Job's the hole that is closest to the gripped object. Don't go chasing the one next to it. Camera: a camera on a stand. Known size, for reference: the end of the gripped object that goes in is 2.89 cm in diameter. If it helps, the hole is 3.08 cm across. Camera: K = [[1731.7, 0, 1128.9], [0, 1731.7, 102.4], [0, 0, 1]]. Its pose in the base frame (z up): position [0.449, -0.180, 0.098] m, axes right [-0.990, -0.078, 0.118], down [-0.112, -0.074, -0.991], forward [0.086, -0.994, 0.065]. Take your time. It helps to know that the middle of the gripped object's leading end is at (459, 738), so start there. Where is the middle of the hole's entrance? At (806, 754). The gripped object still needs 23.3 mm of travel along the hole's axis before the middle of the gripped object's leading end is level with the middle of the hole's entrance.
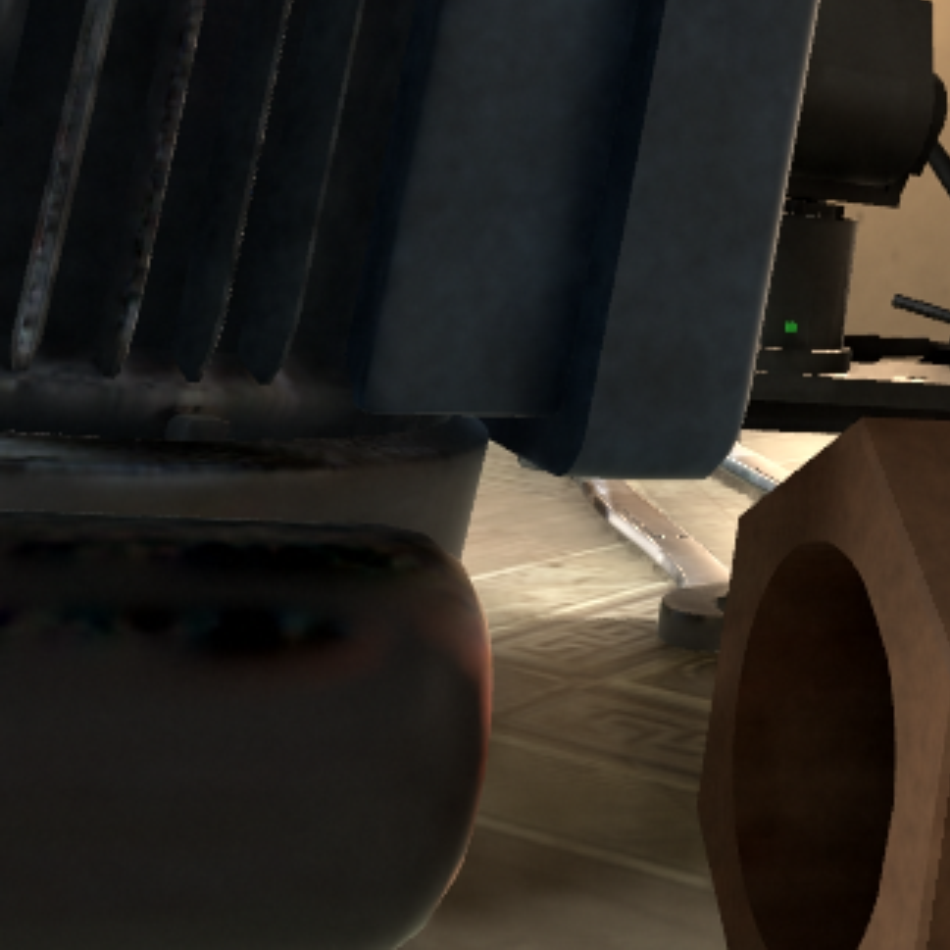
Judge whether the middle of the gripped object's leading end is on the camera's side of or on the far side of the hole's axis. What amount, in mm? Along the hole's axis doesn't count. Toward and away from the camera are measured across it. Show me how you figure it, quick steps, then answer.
Leading end at (459, 738), hole at (806, 754)
Gap along the axis ≈ 23.3 mm
Pushed straight in, it lands at (777, 722)
Its miss has a component of 29.3 px away from the camera
Scale that way ≈ 5.01 px/mm
Offset = 29.3 / 5.01 = 5.8 mm
Answer: Far side, 5.8 mm
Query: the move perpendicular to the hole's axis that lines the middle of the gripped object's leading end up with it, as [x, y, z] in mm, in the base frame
[-3.7, 5.1, -0.4]
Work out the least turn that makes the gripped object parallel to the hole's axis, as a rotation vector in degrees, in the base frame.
[-1, 2, -1]
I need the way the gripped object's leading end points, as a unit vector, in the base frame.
[-0.80, -0.60, -0.04]
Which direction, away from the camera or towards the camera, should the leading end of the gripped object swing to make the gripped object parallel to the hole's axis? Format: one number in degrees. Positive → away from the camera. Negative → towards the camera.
-2
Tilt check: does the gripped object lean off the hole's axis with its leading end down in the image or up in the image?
Down
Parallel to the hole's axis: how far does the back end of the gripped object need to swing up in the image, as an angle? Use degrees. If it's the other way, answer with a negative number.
-2
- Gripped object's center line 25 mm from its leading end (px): (40, 748)
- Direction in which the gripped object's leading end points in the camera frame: [0.83, 0.17, 0.53]
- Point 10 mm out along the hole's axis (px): (672, 762)
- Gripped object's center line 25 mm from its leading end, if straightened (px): (38, 760)
